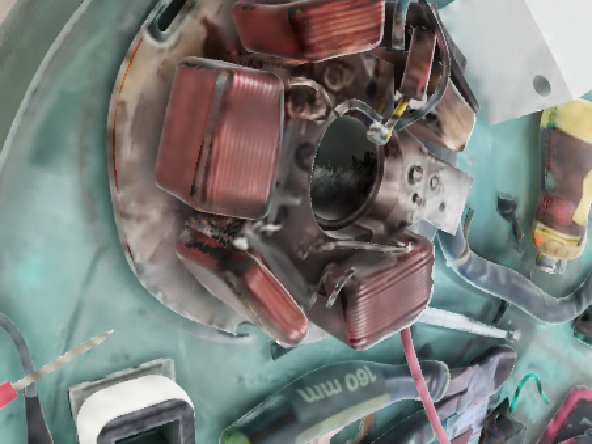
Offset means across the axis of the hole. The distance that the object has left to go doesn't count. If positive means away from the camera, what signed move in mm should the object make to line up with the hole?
+6.4 mm

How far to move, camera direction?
6.4 mm away from the camera.

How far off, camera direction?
6.4 mm too close to the camera.

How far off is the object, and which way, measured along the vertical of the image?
1.1 mm toward the top
